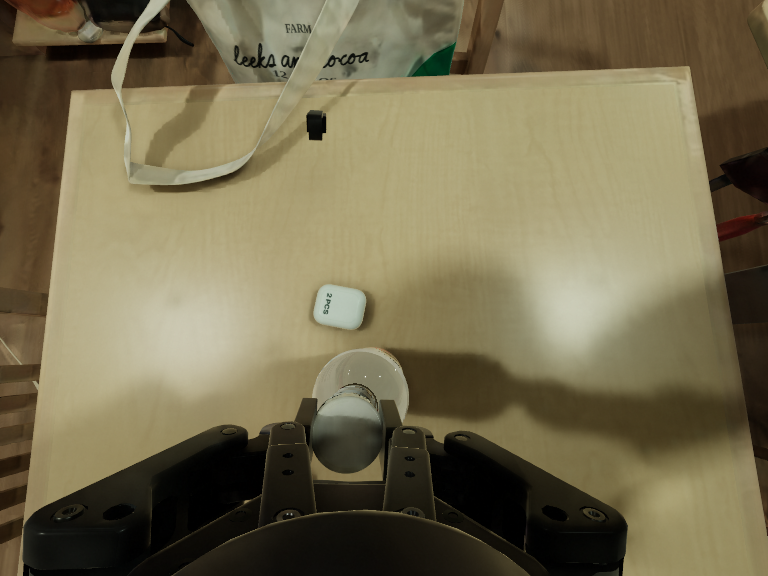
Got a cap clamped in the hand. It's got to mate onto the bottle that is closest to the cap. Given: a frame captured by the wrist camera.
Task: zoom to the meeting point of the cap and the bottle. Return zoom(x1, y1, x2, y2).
zoom(290, 360, 410, 480)
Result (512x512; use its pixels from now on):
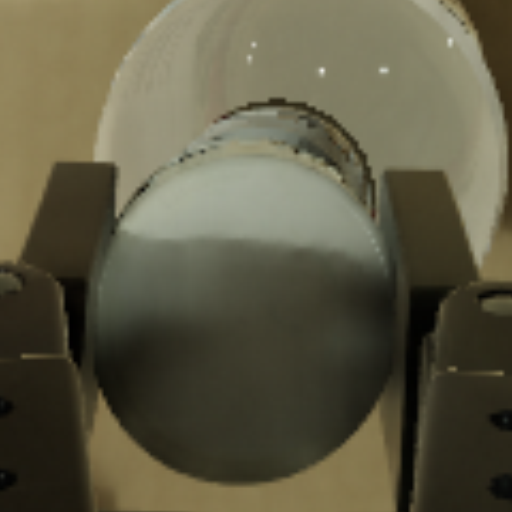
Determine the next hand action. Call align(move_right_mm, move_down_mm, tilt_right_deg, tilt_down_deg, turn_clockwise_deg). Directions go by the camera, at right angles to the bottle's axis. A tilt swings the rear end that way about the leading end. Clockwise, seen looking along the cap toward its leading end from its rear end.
align(0.0, -3.3, -8, 5, 0)
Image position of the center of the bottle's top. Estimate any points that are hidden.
(258, 232)
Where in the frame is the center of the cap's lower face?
(244, 285)
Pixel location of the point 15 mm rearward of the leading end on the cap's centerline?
(245, 305)
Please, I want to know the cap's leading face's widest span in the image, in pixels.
305
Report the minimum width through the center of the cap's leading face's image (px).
285
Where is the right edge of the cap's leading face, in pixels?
(386, 284)
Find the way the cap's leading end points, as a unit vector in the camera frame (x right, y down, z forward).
[-0.11, 0.23, 0.97]
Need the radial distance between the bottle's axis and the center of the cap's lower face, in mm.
3.3
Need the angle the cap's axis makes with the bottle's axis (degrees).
9
